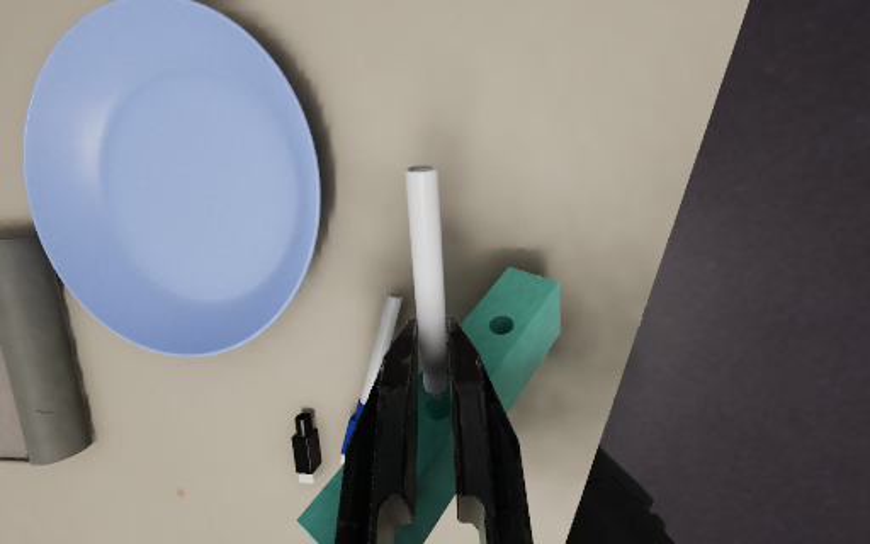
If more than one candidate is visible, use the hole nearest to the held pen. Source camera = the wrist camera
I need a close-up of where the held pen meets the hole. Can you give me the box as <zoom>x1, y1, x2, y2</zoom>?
<zoom>310, 330, 480, 500</zoom>
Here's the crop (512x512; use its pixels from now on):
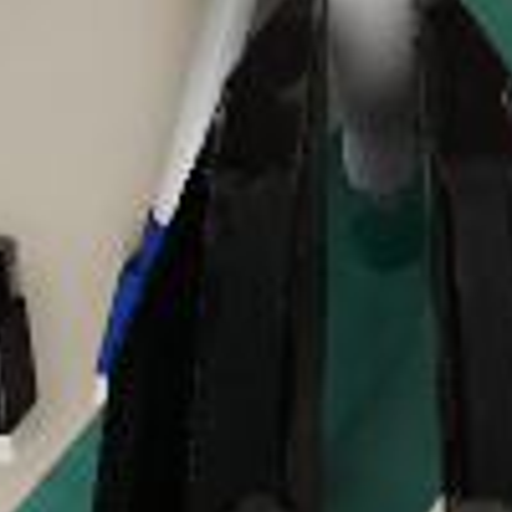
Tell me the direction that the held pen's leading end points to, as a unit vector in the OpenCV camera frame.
[0.05, 0.89, 0.45]
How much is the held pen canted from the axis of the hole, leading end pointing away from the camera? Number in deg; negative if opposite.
-11
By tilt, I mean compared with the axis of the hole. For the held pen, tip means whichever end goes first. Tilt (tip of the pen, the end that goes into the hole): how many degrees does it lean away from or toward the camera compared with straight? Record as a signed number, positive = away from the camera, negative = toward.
-11°
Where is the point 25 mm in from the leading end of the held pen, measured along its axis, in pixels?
(372, 26)
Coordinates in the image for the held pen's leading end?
(384, 206)
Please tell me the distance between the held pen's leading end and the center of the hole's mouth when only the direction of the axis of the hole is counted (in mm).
2.0 mm
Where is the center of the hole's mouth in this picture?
(389, 233)
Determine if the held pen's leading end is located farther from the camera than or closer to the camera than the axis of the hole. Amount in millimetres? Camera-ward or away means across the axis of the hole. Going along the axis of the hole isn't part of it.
farther, 2.2 mm
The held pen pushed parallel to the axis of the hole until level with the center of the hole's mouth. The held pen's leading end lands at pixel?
(387, 216)
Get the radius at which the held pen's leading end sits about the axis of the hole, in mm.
2.2 mm
